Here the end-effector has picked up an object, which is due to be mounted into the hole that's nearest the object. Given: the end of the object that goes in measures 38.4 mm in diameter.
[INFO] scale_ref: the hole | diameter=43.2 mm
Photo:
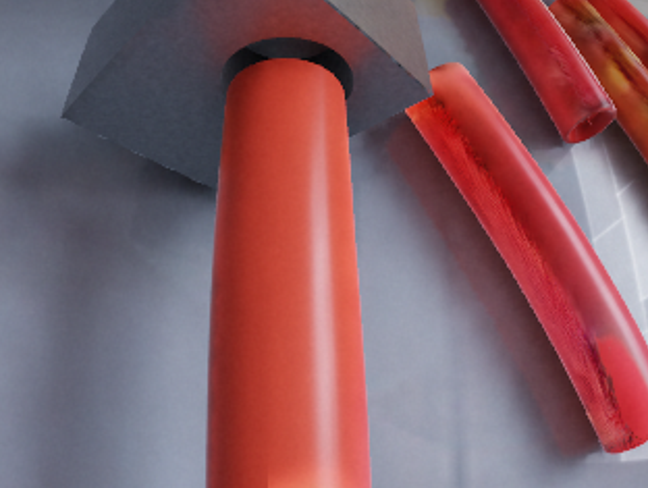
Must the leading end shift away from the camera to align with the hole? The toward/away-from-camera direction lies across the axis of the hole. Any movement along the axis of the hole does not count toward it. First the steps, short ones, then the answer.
Leading end at (285, 98), hole at (286, 84)
Gap along the axis ≈ 3.3 mm
Pushed straight in, it lands at (285, 90)
Its miss has a component of 5.7 px away from the camera
Scale that way ≈ 2.01 px/mm
Offset = 5.7 / 2.01 = 2.8 mm
So: No
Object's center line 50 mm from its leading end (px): (282, 238)
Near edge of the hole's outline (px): (288, 36)
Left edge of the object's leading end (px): (226, 97)
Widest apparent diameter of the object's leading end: 118 px
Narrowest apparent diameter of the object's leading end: 77 px
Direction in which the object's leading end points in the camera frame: [-0.01, -0.87, 0.49]
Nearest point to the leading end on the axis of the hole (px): (286, 92)
